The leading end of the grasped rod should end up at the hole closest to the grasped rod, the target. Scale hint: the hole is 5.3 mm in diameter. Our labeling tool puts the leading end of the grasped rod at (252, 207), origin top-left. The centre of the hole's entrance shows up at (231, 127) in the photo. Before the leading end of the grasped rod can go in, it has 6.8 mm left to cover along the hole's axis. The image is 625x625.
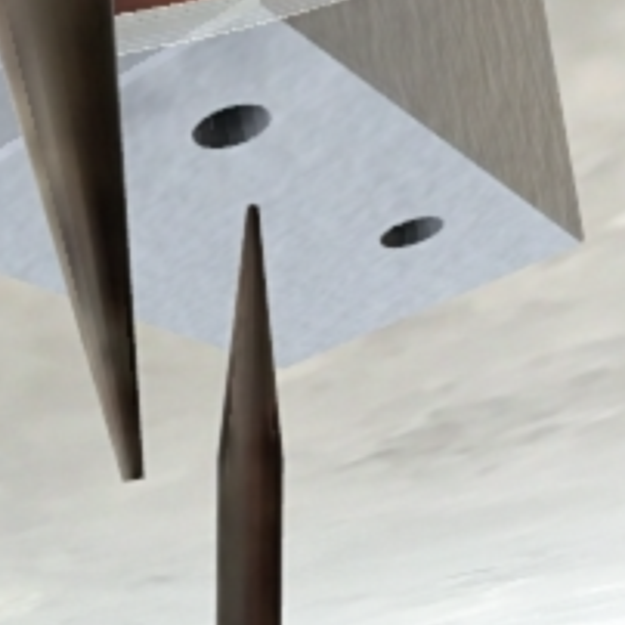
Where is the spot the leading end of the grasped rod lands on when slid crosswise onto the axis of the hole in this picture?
(250, 229)
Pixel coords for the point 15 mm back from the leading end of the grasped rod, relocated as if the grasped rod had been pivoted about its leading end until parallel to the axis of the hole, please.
(296, 438)
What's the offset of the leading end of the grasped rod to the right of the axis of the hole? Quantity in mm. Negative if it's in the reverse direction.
0.4
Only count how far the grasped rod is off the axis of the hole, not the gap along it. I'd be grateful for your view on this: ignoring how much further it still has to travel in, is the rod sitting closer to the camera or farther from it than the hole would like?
closer
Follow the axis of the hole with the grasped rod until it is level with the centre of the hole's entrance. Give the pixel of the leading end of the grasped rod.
(232, 100)
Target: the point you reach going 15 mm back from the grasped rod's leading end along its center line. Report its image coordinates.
(250, 443)
